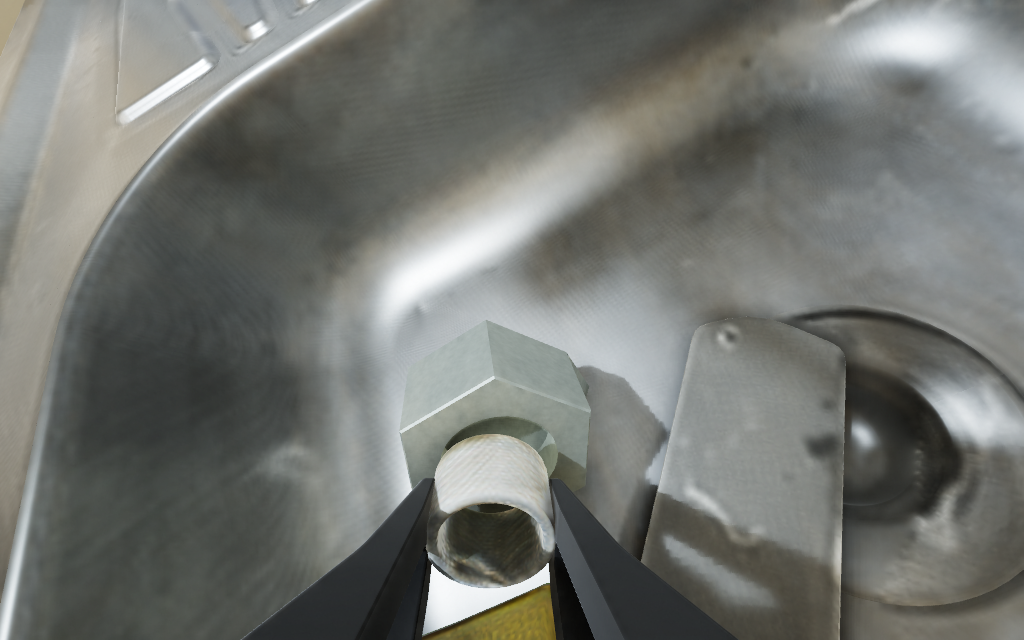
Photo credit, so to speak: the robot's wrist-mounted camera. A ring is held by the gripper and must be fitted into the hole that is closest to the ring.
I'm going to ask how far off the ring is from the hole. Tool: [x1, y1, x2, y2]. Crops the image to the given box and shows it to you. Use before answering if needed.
[350, 370, 570, 590]
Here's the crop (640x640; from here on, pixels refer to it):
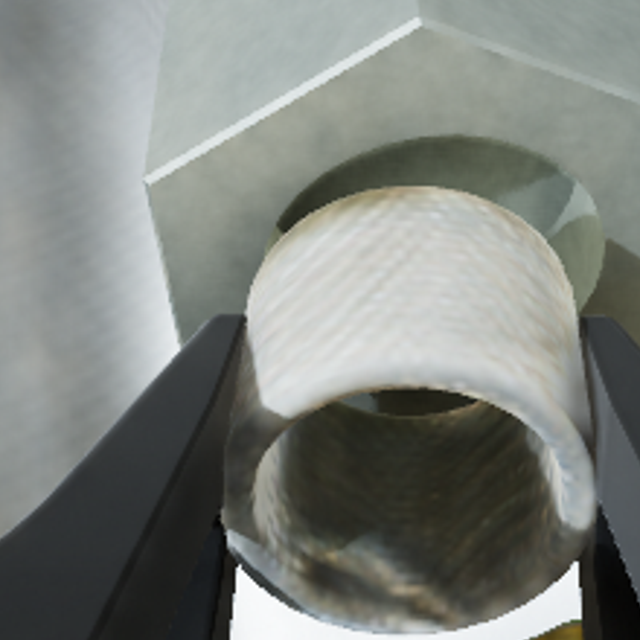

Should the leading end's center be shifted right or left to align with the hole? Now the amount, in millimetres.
right, 2.7 mm

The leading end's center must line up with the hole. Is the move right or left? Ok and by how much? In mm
right, 2.7 mm

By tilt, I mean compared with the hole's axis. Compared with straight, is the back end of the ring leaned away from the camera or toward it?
Toward the camera

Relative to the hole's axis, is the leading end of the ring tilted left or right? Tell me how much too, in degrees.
right, 4.8°

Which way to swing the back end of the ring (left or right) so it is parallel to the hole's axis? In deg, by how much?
right, 4.8°

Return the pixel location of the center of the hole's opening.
[435, 267]

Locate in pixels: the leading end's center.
[411, 315]

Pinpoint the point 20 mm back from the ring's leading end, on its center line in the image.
[408, 507]

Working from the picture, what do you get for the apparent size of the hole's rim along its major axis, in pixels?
344 px

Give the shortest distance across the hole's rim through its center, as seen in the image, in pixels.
244 px

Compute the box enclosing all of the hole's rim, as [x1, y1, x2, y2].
[262, 135, 603, 383]

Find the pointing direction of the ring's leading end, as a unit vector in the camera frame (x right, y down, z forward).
[-0.03, -0.39, 0.92]

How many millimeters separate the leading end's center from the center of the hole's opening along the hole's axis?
5.0 mm

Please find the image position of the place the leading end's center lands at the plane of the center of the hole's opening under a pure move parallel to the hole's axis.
[407, 272]
